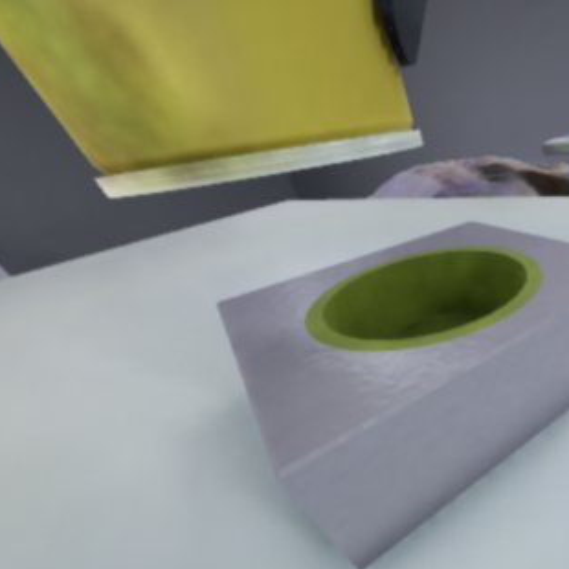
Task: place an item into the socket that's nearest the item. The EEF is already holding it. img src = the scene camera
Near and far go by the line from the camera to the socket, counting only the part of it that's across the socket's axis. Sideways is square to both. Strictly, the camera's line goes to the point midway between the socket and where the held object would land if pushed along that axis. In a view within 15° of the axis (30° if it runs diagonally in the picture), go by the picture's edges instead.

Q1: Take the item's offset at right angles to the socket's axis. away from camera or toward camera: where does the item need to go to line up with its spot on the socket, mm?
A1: away from camera, 8 mm

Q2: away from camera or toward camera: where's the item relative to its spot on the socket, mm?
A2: toward camera, 8 mm

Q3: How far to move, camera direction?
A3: 8 mm away from the camera.

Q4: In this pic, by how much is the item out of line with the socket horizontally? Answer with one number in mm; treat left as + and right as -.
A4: +15 mm
